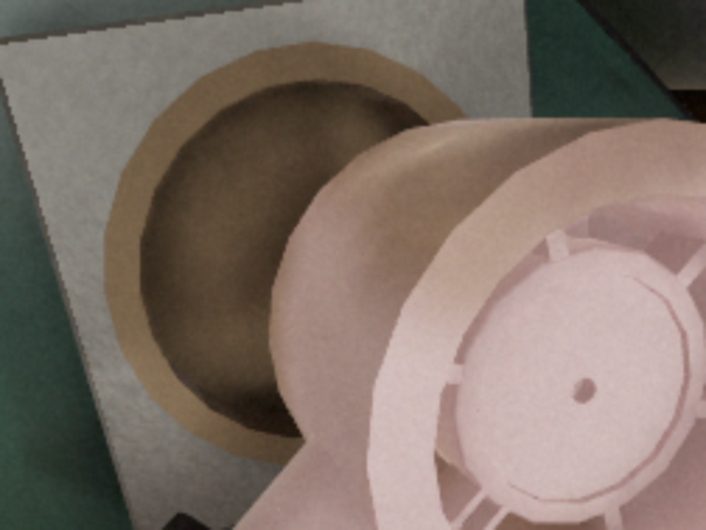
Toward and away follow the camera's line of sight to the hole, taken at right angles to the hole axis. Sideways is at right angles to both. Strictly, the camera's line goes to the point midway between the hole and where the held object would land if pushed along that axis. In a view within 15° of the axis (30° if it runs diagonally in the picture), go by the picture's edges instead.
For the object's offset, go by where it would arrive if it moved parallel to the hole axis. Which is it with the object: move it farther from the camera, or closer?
Move it closer to the camera, 11.9 mm.

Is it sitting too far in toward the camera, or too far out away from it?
Too far out away from it

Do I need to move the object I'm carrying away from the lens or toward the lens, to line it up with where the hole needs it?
I need to move it toward the lens.

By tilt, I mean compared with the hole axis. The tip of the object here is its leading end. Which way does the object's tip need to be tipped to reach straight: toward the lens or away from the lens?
Toward the lens, by 3°.
